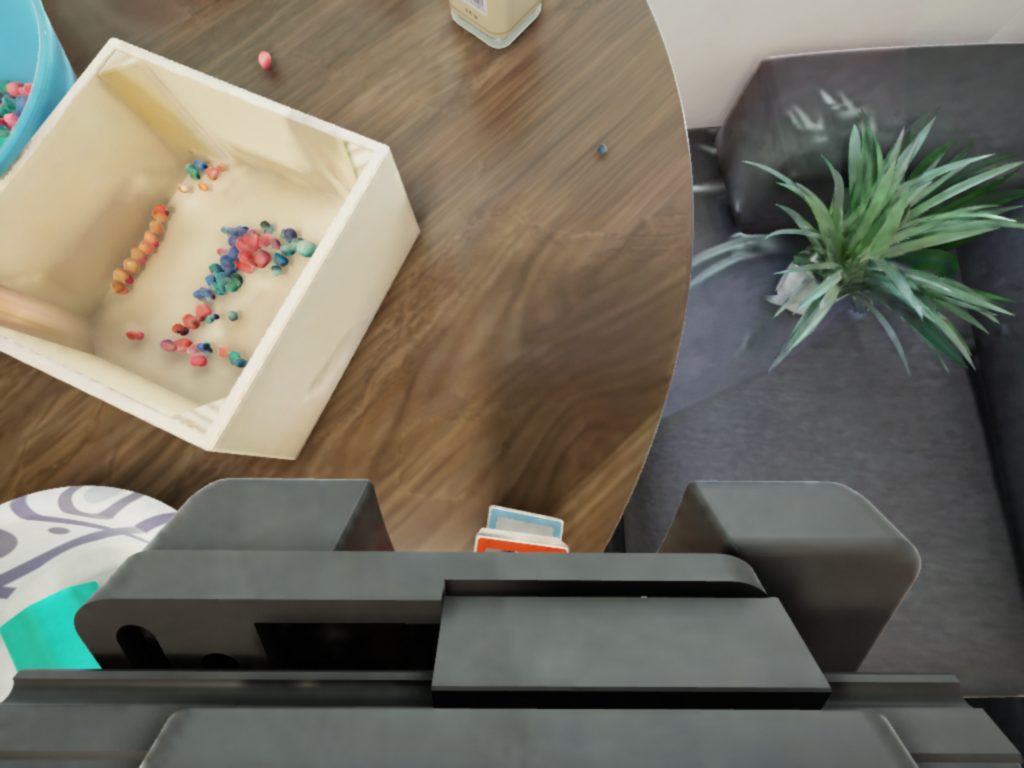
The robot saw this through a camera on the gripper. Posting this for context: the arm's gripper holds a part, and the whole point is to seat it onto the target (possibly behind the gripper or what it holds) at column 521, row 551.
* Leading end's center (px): [515, 574]
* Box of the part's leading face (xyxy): [469, 526, 559, 624]
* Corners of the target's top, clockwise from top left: [491, 507], [564, 521], [553, 596], [478, 582]
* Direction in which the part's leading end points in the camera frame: [0.00, 0.19, 0.98]
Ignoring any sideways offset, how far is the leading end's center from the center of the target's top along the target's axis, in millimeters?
Unclear when looking along the axis: probably 1 to 21 mm. A side view would help.
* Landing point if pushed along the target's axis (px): [515, 571]
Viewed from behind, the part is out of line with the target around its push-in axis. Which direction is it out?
Counterclockwise
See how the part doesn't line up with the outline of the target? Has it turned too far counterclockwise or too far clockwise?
counterclockwise
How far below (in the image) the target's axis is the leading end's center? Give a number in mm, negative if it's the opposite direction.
7.2
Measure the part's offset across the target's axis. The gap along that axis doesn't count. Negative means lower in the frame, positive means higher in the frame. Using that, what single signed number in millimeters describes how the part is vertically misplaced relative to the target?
-7.2 mm
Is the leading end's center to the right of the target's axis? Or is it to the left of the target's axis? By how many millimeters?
2.5 mm left
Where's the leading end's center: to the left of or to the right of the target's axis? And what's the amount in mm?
2.5 mm left
